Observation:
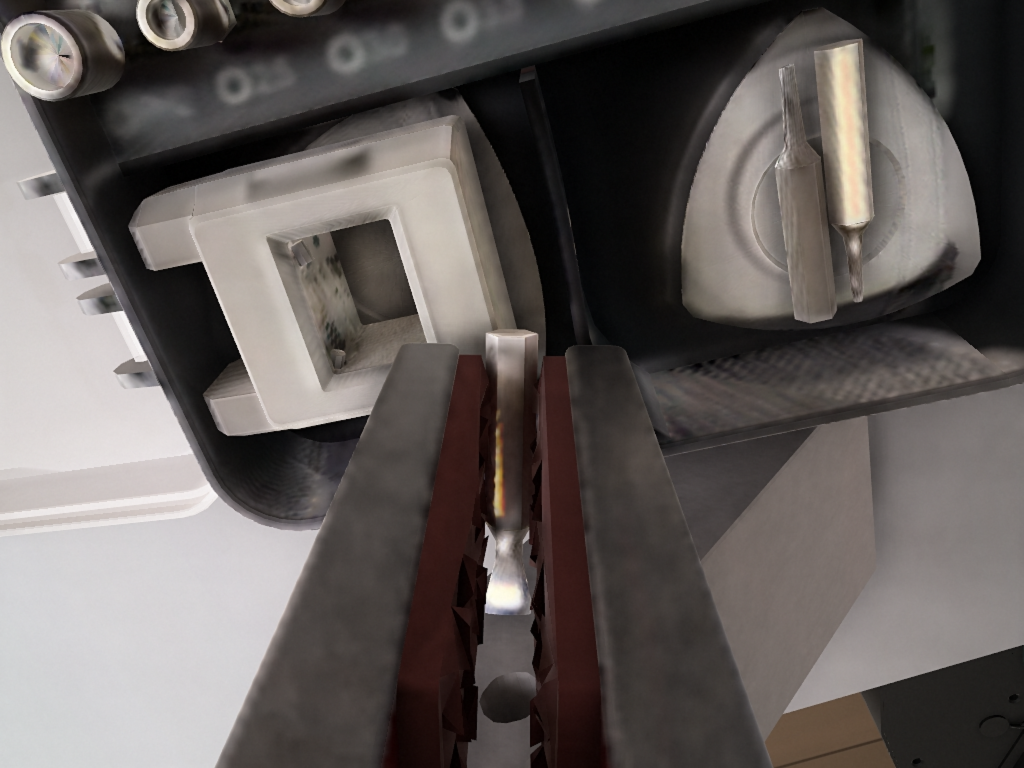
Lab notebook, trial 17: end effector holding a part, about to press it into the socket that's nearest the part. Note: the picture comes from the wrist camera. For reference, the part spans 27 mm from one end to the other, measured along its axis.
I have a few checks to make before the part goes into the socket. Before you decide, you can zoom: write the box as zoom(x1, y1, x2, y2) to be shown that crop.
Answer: zoom(240, 278, 730, 768)
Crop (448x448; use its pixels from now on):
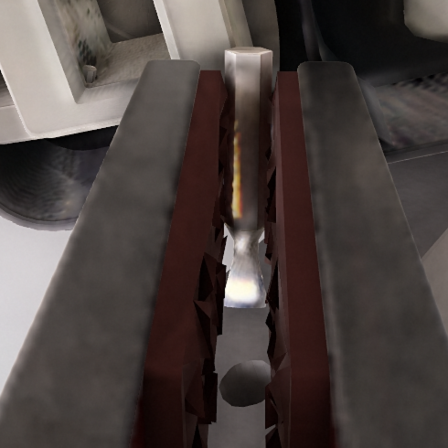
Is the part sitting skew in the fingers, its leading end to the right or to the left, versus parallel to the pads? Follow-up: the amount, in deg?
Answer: 0°
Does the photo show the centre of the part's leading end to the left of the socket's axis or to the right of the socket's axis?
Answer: Right
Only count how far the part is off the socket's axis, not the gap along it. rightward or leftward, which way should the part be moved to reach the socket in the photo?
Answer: leftward
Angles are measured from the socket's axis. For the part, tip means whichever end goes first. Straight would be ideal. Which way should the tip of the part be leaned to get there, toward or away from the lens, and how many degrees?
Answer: Away from the lens, 9°
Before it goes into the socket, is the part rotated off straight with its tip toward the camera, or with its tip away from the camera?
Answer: It's rotated with its tip toward the camera.
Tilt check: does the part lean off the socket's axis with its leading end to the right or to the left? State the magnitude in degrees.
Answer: Left, 17°
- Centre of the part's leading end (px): [245, 306]
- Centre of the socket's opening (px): [247, 382]
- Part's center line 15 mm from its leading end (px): [247, 170]
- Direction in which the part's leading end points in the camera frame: [-0.02, 0.97, 0.24]
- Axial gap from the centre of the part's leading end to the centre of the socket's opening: 8 mm
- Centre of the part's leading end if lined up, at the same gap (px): [228, 323]
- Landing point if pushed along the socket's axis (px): [263, 364]
